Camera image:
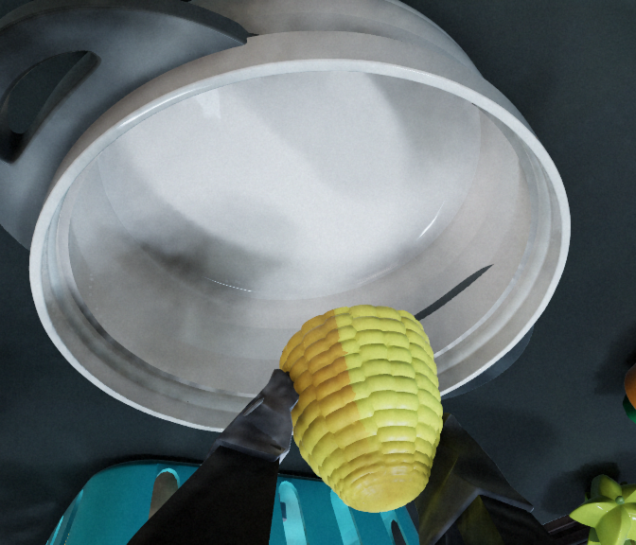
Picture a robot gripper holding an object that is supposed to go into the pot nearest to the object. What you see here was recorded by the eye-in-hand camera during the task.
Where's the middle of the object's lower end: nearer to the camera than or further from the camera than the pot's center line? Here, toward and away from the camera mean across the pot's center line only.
further

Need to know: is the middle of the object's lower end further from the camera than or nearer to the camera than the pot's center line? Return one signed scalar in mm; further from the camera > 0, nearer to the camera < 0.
17.6

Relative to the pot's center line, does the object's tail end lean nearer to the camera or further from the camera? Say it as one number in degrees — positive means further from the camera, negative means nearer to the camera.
-3

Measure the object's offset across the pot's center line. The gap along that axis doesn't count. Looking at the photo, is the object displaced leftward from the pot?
No

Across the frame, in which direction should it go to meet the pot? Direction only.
left
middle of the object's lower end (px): (353, 351)
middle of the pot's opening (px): (319, 305)
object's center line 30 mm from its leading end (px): (378, 461)
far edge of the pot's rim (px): (343, 426)
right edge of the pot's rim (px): (558, 262)
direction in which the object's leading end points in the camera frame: [-0.19, -0.68, 0.71]
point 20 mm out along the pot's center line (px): (330, 378)
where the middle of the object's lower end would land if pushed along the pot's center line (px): (352, 345)
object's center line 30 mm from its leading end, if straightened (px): (375, 465)
